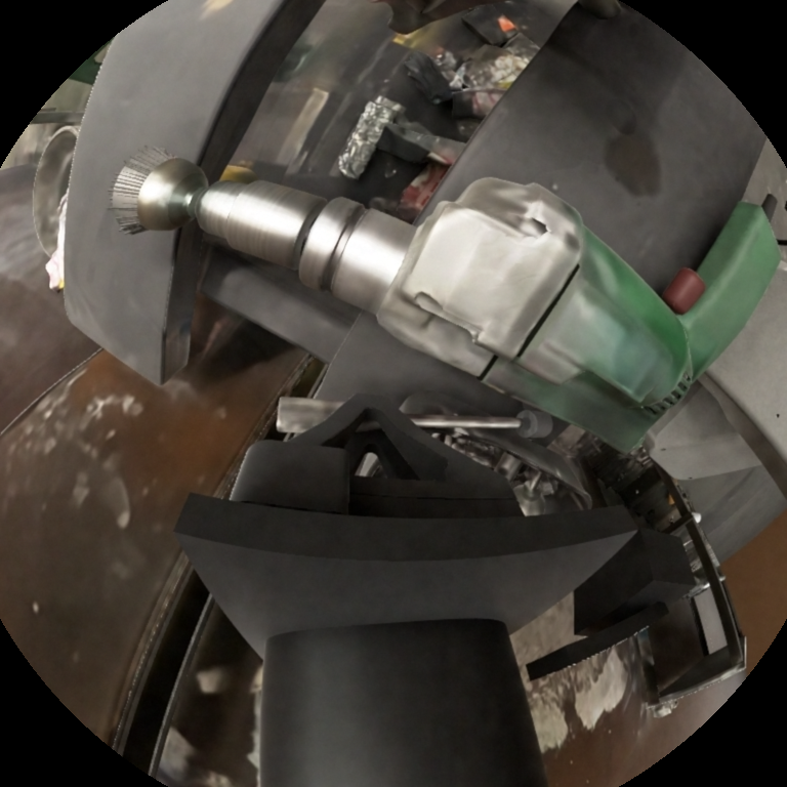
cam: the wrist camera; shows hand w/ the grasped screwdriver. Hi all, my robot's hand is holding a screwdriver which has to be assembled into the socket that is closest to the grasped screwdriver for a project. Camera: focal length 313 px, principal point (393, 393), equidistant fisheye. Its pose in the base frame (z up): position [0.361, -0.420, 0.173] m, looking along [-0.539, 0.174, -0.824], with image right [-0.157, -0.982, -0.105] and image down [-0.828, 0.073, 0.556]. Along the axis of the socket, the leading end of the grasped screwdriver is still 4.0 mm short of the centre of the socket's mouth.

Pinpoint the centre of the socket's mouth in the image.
(525, 423)
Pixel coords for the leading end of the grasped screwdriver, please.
(521, 422)
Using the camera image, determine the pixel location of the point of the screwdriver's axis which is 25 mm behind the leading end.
(483, 422)
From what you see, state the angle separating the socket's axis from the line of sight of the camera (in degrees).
30
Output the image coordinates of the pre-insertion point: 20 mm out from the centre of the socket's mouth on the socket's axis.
(506, 423)
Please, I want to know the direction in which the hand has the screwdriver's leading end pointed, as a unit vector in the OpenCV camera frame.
[0.96, 0.06, 0.26]
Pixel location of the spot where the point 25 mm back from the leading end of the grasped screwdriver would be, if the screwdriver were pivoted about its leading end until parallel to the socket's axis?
(495, 421)
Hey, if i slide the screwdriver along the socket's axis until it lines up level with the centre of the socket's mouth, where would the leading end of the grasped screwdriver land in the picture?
(525, 423)
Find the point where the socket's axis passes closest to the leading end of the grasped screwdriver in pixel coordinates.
(522, 423)
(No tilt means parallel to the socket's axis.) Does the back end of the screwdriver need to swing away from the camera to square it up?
No
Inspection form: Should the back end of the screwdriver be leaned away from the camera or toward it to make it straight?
The back end should be leaned 20° toward the camera.
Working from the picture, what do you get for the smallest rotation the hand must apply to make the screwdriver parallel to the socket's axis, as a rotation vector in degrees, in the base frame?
[15, -2, -13]
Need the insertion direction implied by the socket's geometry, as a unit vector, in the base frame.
[-0.52, -0.69, -0.50]
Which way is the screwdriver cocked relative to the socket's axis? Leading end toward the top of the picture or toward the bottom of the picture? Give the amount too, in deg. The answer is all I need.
1° up
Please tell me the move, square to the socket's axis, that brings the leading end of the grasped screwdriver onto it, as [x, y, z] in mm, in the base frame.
[-0.2, -0.2, 0.5]
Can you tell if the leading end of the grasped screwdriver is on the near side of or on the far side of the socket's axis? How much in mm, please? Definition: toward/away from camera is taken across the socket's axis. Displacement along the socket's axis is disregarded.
0 mm
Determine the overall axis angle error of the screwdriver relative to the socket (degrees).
20
